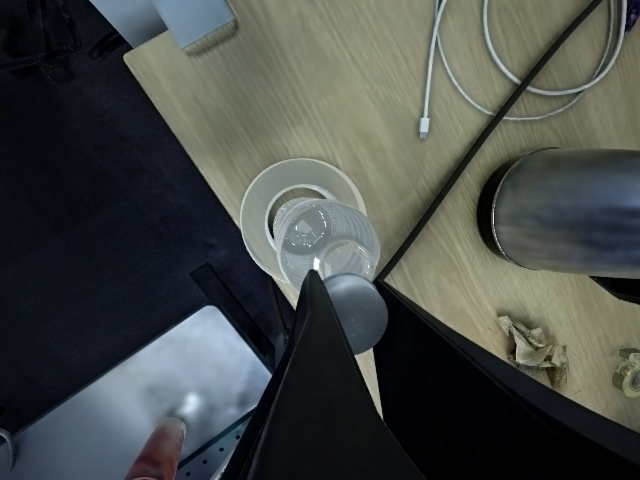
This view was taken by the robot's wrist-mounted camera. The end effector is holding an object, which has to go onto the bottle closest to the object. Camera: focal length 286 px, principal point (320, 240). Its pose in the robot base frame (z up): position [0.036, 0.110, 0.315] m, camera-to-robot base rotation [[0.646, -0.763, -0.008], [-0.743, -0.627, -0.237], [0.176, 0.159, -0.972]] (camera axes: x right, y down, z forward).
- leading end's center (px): (343, 307)
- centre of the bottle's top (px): (350, 271)
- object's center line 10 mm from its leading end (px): (351, 319)
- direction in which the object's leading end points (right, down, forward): [-0.18, -0.19, 0.97]
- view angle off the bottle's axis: 22 degrees
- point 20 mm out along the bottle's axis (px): (364, 284)
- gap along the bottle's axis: 23.1 mm
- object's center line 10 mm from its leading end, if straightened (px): (351, 318)
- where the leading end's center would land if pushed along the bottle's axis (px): (331, 288)

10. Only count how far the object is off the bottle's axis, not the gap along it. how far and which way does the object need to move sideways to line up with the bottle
9.0 mm right

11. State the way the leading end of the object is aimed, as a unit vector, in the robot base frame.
[0.02, 0.02, -1.00]

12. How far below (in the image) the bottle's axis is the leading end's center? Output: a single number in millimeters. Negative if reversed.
+7.6

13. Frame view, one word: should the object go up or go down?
up

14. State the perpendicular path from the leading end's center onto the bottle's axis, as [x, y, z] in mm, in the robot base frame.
[11.7, -1.8, 0.0]

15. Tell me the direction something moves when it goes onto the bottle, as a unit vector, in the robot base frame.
[0.00, 0.00, -1.00]
